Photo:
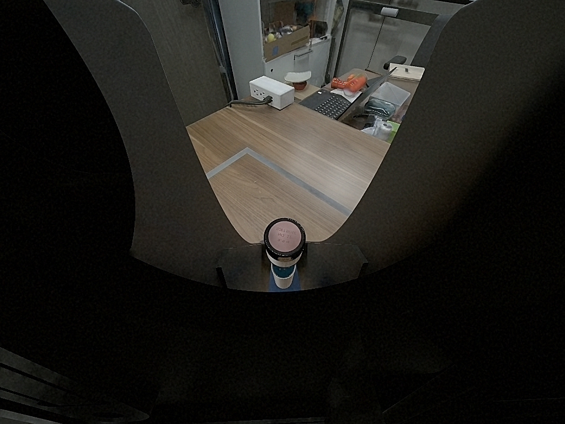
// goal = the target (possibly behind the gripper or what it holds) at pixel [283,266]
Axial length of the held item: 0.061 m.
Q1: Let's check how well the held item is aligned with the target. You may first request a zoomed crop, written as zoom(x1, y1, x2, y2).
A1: zoom(230, 220, 330, 320)
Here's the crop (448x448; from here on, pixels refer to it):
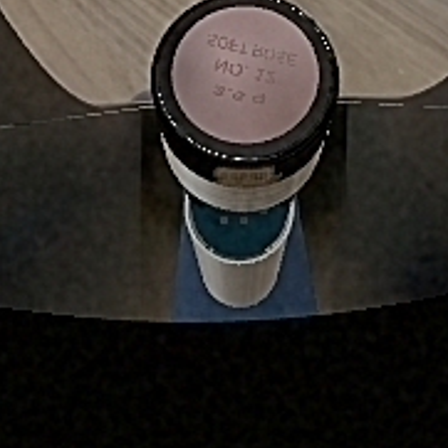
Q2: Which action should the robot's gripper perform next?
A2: Shift the held item 2 mm toward the top of the picture. Then guide it straight in.
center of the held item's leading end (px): (239, 207)
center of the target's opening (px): (239, 206)
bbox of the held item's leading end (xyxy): [192, 160, 287, 258]
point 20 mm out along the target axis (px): (239, 173)
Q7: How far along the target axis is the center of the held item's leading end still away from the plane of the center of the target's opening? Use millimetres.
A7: Can't tell exactly from nearly end-on: roughly 1 to 16 mm. A look from the side would help.
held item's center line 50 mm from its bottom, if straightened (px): (239, 95)
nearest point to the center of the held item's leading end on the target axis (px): (239, 198)
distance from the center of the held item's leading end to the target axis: 2 mm
